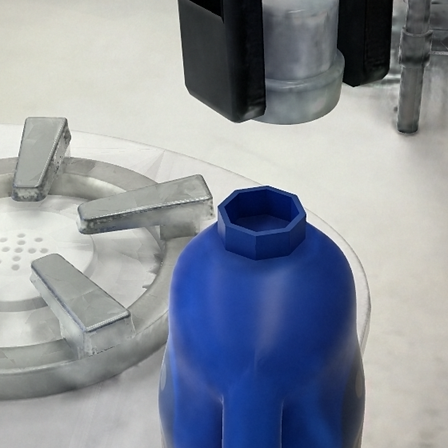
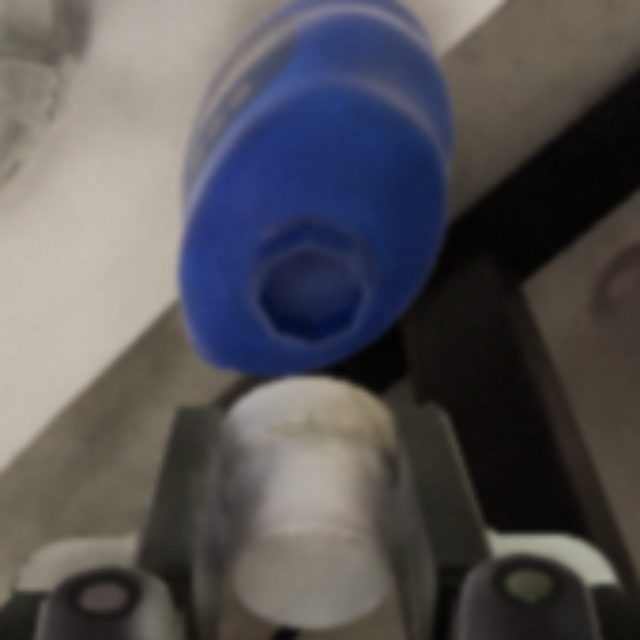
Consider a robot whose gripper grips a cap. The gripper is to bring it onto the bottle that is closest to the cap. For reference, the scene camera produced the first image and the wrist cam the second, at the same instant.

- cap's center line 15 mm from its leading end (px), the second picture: (310, 530)
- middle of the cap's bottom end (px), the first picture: (278, 91)
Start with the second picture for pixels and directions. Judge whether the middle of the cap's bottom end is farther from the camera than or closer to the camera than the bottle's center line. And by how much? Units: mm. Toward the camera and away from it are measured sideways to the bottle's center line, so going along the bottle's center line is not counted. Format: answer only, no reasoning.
5.7 mm farther
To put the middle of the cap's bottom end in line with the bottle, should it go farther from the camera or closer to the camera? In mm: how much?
5.7 mm closer
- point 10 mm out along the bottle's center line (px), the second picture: (309, 328)
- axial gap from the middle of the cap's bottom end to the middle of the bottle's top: 32.1 mm
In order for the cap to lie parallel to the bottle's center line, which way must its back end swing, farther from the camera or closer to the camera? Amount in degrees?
7° closer
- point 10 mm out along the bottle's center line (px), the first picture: (261, 171)
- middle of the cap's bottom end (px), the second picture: (309, 447)
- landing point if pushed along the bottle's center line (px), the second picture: (311, 329)
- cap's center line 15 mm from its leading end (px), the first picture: (285, 27)
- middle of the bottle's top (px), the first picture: (261, 209)
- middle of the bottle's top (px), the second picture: (310, 297)
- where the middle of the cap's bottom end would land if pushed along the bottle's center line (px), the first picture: (276, 222)
